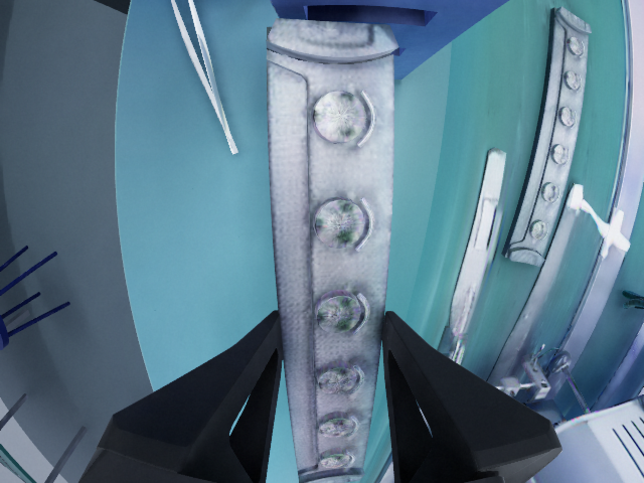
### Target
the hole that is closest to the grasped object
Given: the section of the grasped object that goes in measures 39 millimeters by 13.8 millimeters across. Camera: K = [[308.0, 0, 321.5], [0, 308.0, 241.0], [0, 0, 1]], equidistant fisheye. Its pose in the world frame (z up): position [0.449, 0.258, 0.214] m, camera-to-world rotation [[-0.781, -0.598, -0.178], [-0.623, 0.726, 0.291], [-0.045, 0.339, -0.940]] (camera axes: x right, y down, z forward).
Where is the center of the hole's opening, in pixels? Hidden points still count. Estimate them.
[369, 14]

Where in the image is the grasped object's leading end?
[330, 26]

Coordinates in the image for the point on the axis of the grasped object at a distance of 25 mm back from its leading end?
[331, 102]

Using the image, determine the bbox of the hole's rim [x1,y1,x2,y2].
[303, 5, 437, 26]

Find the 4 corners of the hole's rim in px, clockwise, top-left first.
[303, 5], [437, 12], [425, 26], [307, 22]

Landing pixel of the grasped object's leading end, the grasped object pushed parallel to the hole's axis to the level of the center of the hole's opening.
[330, 13]

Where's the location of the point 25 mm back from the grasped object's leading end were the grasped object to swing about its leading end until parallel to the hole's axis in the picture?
[331, 102]

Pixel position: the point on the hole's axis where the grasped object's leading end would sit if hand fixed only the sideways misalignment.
[370, 27]

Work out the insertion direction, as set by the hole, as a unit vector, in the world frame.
[0.63, -0.77, 0.00]

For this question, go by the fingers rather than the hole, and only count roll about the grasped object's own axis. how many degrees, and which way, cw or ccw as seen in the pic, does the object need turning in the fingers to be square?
11° ccw

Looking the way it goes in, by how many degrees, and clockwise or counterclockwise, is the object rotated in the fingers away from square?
It's rotated 11° clockwise away from square.

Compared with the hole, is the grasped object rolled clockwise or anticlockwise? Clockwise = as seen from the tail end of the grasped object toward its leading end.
clockwise

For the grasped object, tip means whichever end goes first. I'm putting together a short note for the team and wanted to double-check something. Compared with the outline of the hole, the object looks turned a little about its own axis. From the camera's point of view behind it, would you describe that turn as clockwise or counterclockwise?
Clockwise

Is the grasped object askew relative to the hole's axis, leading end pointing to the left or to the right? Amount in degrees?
0°

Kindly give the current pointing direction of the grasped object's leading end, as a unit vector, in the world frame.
[0.63, -0.77, -0.02]

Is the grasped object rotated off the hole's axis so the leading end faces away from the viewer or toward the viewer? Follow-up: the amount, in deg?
1° away

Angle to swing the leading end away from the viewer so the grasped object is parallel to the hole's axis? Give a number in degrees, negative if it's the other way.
-1
